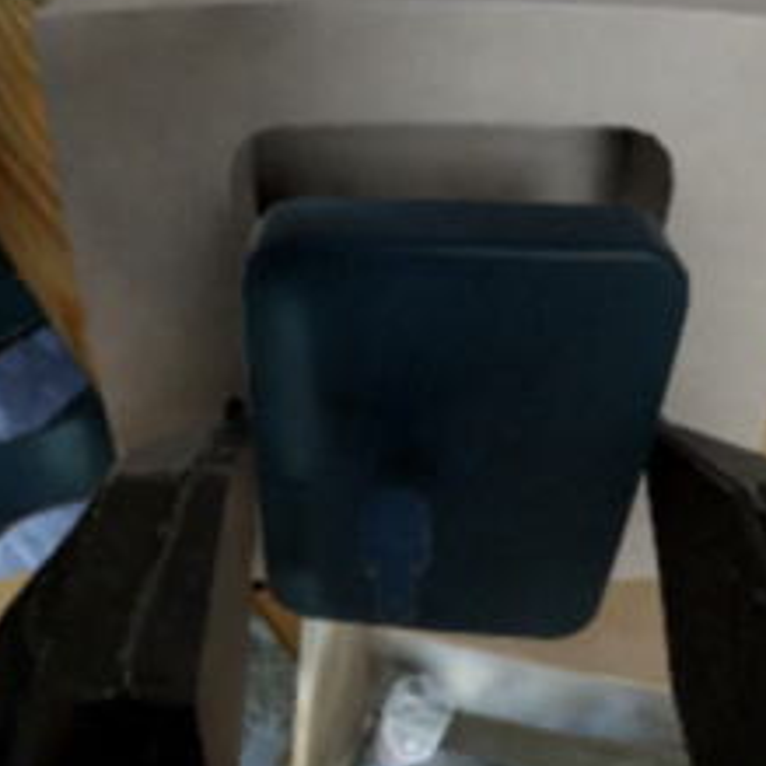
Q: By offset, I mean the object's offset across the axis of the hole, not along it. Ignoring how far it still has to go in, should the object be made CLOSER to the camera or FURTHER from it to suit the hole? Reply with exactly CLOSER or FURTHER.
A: CLOSER
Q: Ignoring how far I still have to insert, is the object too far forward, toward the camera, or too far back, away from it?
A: It's too far back.
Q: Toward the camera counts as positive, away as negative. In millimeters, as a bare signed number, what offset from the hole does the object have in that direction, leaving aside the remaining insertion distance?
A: -3
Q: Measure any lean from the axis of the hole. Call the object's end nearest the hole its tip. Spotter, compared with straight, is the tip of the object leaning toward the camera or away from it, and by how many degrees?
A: Away from the camera, 3°
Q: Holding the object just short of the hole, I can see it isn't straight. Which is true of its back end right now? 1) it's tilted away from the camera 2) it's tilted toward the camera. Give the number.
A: 2
